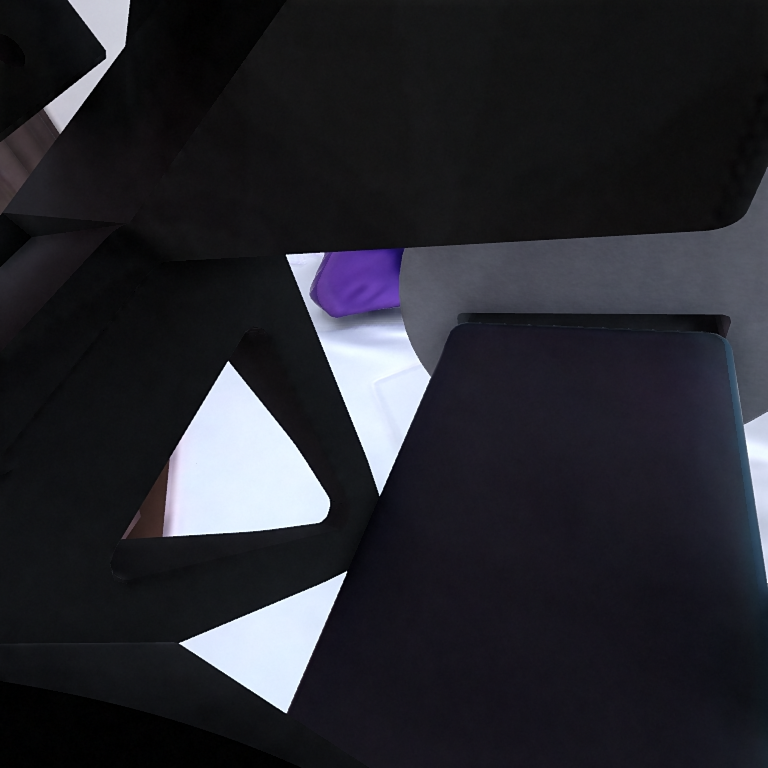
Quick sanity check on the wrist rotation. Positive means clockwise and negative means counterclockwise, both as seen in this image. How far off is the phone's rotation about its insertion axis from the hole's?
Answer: 2°
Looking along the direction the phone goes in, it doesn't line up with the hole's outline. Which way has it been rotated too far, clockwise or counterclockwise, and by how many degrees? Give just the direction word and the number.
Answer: clockwise 2
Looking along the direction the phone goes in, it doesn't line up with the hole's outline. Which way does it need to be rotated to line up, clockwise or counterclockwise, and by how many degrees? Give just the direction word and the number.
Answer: counterclockwise 2
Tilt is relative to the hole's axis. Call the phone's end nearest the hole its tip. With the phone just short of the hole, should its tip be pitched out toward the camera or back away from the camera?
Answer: Back away from the camera
